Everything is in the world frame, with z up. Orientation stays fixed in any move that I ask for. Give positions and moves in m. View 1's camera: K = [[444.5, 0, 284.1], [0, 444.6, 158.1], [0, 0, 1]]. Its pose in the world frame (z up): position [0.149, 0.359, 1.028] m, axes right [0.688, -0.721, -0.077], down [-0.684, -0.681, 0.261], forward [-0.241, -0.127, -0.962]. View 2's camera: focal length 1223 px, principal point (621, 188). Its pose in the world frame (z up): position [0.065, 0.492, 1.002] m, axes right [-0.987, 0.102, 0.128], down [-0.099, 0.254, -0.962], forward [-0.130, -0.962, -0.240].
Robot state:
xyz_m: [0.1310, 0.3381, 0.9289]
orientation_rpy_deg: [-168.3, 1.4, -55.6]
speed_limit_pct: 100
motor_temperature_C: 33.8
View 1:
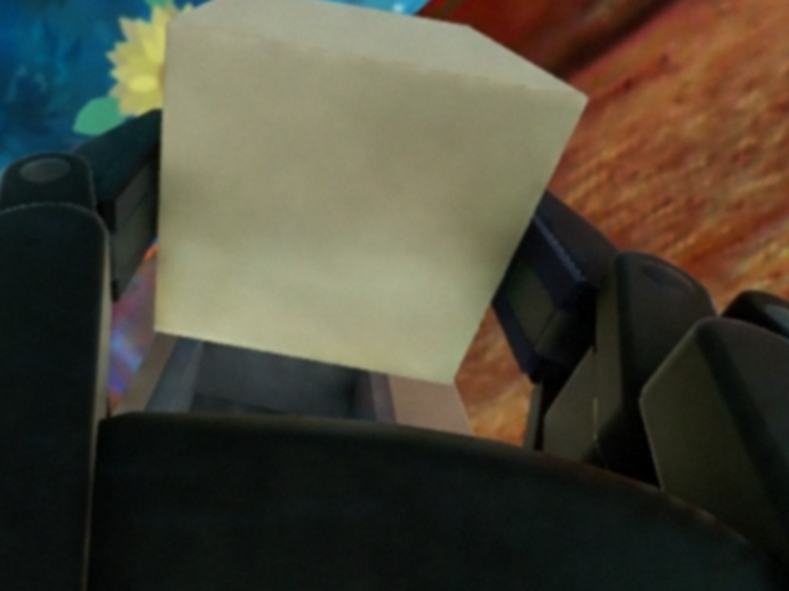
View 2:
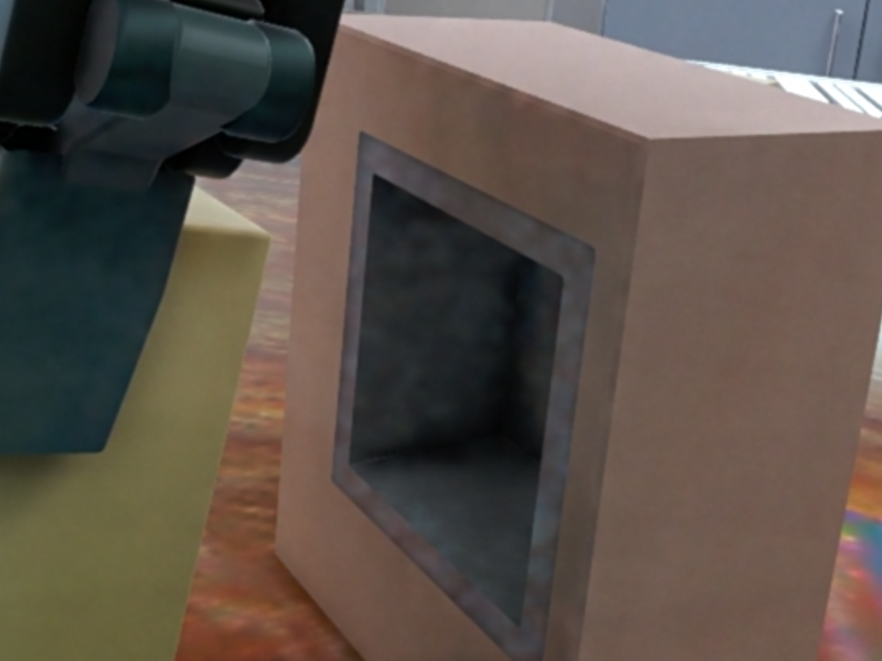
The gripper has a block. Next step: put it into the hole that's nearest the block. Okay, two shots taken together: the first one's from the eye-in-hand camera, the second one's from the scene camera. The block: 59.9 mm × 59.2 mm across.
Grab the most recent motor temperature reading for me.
33.8 C

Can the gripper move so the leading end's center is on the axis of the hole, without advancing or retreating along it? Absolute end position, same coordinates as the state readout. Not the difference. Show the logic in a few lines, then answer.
Now at [0.1310, 0.3381, 0.9289]
Move by [0.0007, -0.0012, -0.0109]
x: 0.1310 + 0.0007 = 0.1317
y: 0.3381 - 0.0012 = 0.3369
z: 0.9289 - 0.0109 = 0.9180
Final answer: [0.1317, 0.3369, 0.9180]

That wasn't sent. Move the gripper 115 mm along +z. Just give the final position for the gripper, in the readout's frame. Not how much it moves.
[0.1310, 0.3381, 1.0439]
